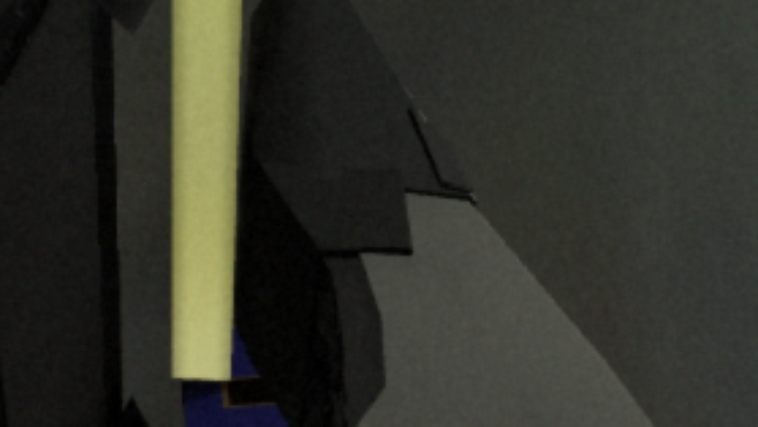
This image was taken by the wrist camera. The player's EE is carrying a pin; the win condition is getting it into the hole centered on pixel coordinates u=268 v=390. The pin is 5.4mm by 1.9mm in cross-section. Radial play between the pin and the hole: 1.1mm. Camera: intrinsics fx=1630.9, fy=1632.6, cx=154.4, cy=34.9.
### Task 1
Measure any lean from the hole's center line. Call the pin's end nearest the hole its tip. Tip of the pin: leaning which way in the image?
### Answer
Left
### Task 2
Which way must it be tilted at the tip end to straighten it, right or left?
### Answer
right
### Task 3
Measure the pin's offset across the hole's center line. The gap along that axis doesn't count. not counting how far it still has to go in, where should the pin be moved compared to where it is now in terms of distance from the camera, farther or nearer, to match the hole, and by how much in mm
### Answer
nearer, 2 mm
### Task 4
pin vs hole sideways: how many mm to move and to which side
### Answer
6 mm, right
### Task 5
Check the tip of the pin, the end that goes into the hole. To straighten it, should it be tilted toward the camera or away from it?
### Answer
Toward the camera
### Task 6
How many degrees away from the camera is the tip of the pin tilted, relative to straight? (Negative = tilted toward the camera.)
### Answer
13°
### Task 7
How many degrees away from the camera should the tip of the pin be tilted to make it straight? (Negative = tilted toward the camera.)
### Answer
-13°
